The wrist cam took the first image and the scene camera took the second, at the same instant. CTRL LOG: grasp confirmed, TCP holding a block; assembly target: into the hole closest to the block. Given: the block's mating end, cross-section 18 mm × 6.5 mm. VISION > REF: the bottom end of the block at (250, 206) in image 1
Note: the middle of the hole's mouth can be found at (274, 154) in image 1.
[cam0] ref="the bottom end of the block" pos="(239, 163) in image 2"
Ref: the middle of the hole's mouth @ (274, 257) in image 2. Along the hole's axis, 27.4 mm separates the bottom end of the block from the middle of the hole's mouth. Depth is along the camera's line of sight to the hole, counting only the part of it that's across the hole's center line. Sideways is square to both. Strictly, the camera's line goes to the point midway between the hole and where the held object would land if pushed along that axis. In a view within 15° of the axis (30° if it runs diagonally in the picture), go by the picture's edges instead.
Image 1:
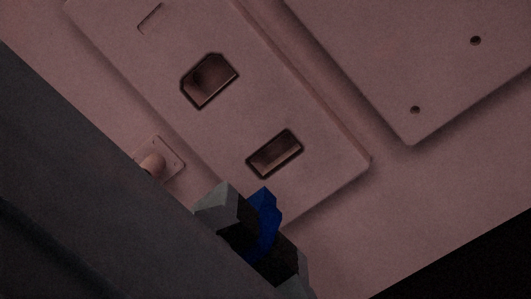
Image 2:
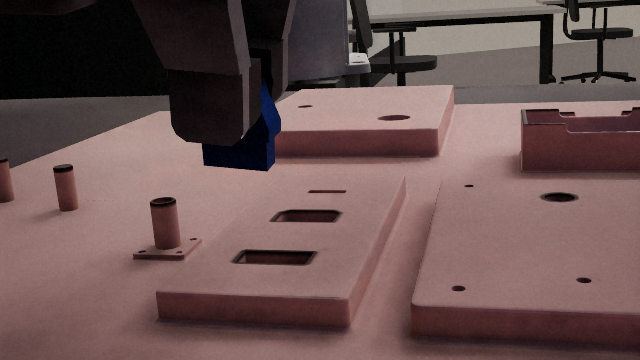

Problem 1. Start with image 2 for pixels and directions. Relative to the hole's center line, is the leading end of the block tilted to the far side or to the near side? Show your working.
If it were straight, the block would be seen about 77° from end-on
It's seen about 67° from end-on
Its tail end leans 77 - 67 = 10° to the near side, so its leading end points to the far side
So: far side

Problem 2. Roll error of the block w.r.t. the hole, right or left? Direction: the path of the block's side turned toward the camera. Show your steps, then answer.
Across its leading end, its midline runs from (208, 160) to (271, 167)
Matched to the hole, that would run from (207, 161) to (271, 166)
So it's rolled about 2° left
So: left

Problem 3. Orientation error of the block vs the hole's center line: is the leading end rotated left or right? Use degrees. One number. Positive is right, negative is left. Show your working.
Leading end at (239, 163)
10 mm back along its center line: (237, 128)
If it were straight, that would be at (236, 126)
The difference has a component of 1.2 px right
At about 3.86 px/mm, that's 1.2 / 3.86 = 0.3 mm
Its tail end leans asin(0.3 / 10) = 2° that way, so its leading end points left
So: -2

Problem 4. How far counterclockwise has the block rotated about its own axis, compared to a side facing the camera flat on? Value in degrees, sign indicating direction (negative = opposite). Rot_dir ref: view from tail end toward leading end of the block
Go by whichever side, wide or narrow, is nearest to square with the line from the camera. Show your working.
Across its leading end, its midline runs from (208, 160) to (271, 167)
Square to the camera, that would run from (205, 165) to (273, 162)
So it's rolled about 22° clockwise
So: -22

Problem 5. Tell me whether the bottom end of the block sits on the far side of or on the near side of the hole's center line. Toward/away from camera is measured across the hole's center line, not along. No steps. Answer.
near side

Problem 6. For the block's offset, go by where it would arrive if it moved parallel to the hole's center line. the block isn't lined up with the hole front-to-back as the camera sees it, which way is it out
forward, toward the camera

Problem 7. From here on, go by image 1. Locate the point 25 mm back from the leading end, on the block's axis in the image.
(246, 251)

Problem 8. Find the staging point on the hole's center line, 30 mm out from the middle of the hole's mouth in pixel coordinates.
(256, 192)

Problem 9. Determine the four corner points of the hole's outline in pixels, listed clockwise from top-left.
(247, 161), (286, 131), (301, 148), (262, 177)

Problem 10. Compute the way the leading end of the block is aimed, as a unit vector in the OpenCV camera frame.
[0.03, -0.46, 0.88]

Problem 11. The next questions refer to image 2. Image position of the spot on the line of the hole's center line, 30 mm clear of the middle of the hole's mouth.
(265, 151)

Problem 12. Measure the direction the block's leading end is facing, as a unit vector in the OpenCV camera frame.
[0.01, 0.91, 0.42]

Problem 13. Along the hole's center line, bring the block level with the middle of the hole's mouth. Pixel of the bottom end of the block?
(248, 260)

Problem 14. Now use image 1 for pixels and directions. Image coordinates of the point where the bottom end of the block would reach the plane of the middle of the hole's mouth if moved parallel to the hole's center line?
(267, 170)

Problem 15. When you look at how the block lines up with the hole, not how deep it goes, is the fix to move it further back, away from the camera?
No

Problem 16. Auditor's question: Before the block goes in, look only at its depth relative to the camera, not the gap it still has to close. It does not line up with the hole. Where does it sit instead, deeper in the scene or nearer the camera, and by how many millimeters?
Deeper in the scene, 7.3 mm
